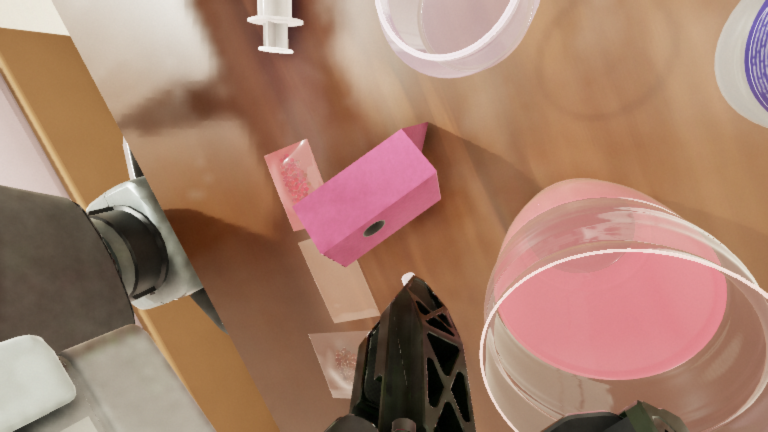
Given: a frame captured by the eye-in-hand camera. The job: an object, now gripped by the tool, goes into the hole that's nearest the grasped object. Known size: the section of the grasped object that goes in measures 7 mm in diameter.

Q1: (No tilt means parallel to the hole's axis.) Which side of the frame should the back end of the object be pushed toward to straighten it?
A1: Right

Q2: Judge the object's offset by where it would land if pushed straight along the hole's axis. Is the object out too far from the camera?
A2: Yes

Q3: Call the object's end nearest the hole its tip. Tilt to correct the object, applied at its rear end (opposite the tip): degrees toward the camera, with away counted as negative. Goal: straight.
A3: -13°

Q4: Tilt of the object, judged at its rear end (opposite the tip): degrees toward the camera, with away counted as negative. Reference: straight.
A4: 13°
